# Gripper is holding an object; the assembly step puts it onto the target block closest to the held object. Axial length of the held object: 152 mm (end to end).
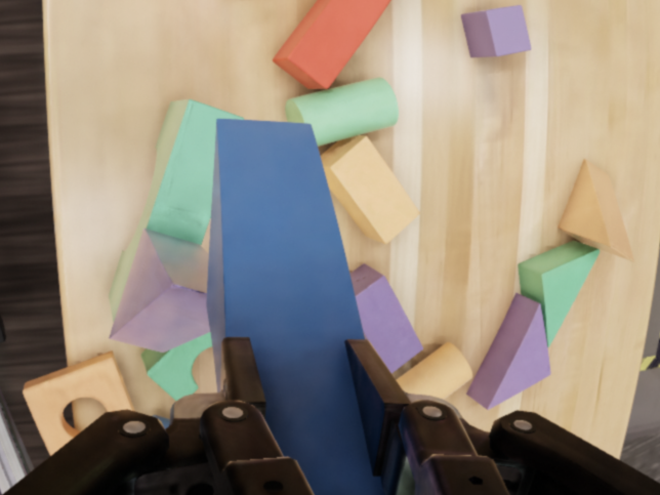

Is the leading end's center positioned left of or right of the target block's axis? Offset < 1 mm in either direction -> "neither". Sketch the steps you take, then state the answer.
Leading end at (257, 216), target block at (195, 173)
Gap along the axis ≈ 155.3 mm
Pushed straight on, it lands at (188, 177)
Its miss has a component of 7.1 px left
Scale that way ≈ 1.61 px/mm
Offset = 7.1 / 1.61 = 4.4 mm
Answer: left
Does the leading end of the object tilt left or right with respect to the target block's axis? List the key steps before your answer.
Leading end at (257, 216)
50 mm back along its center line: (275, 248)
If it were straight, that would be at (299, 241)
The difference has a component of 23.2 px left
At about 2.98 px/mm, that's 23.2 / 2.98 = 7.8 mm
Its rear end leans asin(7.8 / 50) = 9° that way, so its leading end points right
Answer: right
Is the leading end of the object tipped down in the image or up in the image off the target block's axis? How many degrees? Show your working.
Leading end at (257, 216)
50 mm back along its center line: (275, 248)
If it were straight, that would be at (299, 241)
The difference has a component of 7.6 px down in the image
At about 3.07 px/mm, that's 7.6 / 3.07 = 2.5 mm
Its rear end leans asin(2.5 / 50) = 3° that way, so its leading end points up in the image
Answer: up, 3°
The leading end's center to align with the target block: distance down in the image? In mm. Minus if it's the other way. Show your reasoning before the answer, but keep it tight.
Leading end at (257, 216), target block at (195, 173)
Gap along the axis ≈ 155.3 mm
Pushed straight on, it lands at (188, 177)
Its miss has a component of 4.3 px down in the image
Scale that way ≈ 1.61 px/mm
Offset = 4.3 / 1.61 = 2.7 mm
Answer: -2.7
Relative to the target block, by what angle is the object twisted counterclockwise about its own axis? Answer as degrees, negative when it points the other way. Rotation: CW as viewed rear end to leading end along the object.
16
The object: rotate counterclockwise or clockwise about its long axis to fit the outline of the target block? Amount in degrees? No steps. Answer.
clockwise, 16°
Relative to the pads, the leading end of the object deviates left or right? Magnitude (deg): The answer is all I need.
0°
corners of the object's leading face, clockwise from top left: (216, 117), (310, 123), (294, 309), (205, 305)
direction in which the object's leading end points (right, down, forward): [-0.04, -0.36, 0.93]
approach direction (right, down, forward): [-0.20, -0.30, 0.93]
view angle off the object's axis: 14°
